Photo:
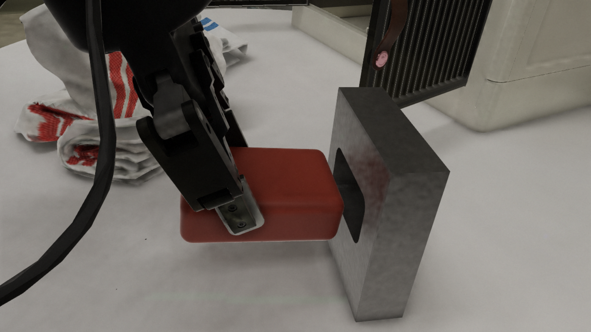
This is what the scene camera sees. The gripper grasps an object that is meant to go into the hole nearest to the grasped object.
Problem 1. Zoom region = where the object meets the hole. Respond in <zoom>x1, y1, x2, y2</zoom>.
<zoom>220, 100, 400, 280</zoom>
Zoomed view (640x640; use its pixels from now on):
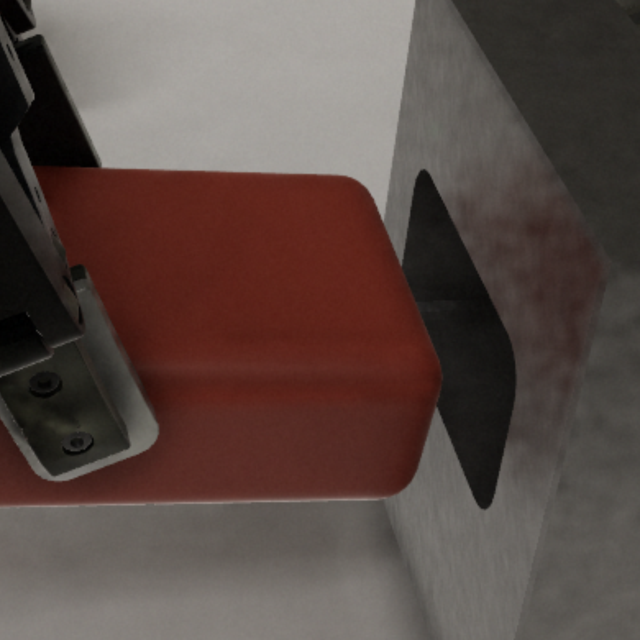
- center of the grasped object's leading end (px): (395, 329)
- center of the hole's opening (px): (451, 331)
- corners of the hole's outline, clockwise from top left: (419, 152), (522, 363), (487, 530), (395, 305)
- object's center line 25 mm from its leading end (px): (269, 329)
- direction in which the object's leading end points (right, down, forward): [0.97, 0.02, 0.24]
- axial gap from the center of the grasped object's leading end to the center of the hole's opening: 10 mm
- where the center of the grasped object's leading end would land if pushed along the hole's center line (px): (445, 327)
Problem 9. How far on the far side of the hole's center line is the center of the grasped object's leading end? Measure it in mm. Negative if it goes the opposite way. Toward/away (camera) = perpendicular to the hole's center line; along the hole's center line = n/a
4
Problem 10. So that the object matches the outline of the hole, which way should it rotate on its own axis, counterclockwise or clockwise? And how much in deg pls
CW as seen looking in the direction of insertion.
3° counterclockwise
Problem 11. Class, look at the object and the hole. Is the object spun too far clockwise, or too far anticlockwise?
clockwise
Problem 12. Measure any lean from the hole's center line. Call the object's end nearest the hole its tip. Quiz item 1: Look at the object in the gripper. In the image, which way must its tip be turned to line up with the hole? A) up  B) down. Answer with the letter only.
A
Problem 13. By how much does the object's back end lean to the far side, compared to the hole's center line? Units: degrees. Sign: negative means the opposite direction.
-3
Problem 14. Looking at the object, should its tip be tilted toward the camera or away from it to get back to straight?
toward
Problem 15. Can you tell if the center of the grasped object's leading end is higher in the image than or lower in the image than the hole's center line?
higher
